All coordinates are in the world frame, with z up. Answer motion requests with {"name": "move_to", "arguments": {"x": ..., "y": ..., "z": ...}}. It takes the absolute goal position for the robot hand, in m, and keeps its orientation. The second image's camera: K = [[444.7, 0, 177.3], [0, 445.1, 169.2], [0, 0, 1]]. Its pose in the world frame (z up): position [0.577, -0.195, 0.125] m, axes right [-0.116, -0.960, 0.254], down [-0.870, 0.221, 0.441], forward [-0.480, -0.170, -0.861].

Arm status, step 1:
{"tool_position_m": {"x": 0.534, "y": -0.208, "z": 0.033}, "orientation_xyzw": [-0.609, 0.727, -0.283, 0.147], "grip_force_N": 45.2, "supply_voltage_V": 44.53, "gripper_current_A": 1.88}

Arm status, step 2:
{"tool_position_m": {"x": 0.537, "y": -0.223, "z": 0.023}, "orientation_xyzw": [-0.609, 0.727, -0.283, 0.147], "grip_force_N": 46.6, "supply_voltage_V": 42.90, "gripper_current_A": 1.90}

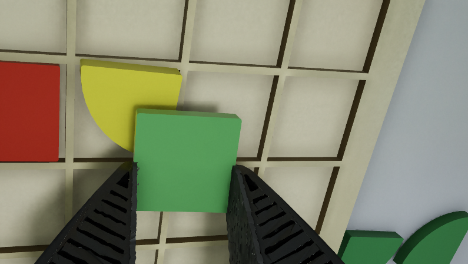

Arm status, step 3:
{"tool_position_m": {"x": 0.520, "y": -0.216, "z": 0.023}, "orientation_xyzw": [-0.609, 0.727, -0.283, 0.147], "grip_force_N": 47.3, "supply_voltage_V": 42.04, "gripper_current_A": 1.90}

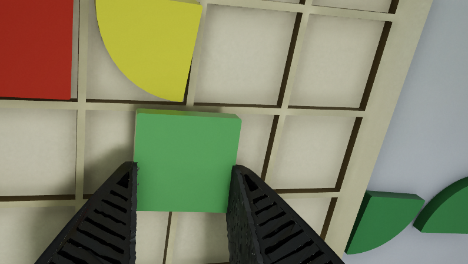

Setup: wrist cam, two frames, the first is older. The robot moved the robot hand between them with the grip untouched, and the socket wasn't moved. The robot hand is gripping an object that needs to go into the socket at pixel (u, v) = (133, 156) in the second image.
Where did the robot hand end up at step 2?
{"x": 0.537, "y": -0.223, "z": 0.023}
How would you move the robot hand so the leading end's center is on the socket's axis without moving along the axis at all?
{"name": "move_to", "arguments": {"x": 0.517, "y": -0.204, "z": 0.023}}
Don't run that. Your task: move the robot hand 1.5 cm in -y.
{"name": "move_to", "arguments": {"x": 0.520, "y": -0.231, "z": 0.023}}
